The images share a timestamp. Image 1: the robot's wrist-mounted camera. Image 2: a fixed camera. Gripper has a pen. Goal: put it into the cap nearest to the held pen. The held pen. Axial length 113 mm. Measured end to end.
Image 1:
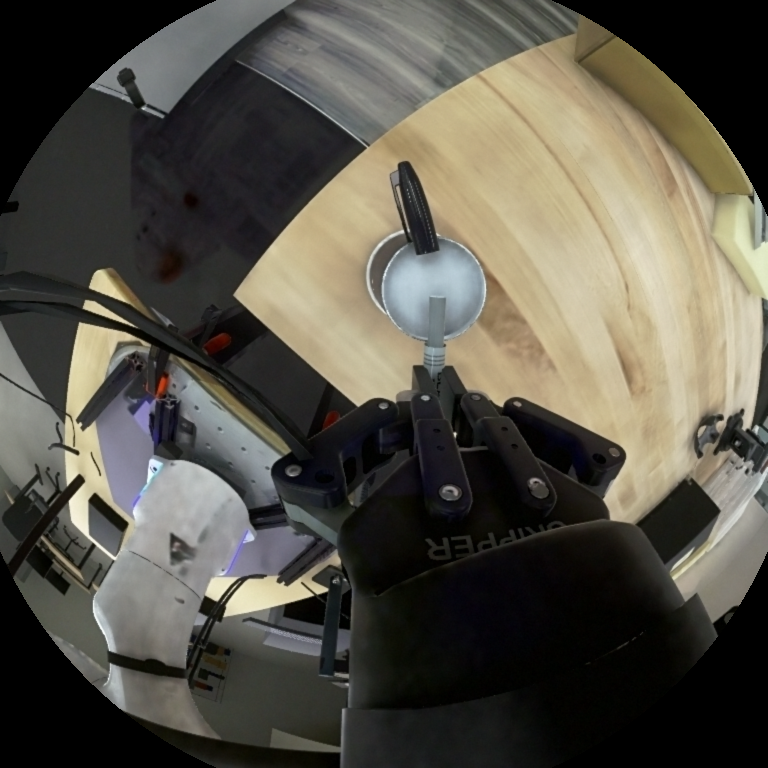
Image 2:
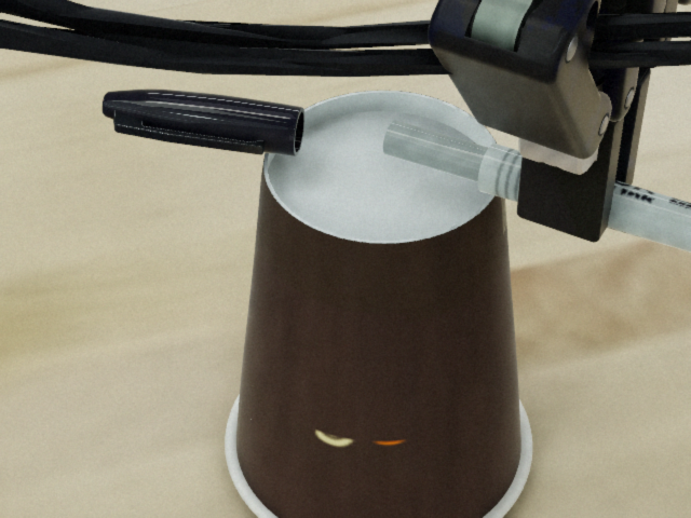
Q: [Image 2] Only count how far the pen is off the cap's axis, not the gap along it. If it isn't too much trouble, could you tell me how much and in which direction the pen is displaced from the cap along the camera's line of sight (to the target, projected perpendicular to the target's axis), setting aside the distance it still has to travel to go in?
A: 2.7 mm toward the camera
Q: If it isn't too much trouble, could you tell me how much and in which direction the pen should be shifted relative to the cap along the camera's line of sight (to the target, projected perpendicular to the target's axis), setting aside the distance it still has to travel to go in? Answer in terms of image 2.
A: 2.7 mm away from the camera
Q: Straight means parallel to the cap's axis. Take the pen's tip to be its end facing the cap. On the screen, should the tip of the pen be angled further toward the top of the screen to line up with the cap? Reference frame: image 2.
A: No
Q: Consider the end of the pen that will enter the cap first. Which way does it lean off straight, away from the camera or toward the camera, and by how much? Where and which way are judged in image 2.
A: Away from the camera, 13.1°
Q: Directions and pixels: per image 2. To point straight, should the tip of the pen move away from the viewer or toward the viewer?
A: toward
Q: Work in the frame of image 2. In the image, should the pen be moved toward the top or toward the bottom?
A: Bottom
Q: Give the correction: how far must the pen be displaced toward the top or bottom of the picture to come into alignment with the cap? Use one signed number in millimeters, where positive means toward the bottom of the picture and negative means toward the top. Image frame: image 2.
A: +1.9 mm
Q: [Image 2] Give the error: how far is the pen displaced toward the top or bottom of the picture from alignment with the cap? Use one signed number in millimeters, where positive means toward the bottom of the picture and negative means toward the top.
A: -1.9 mm
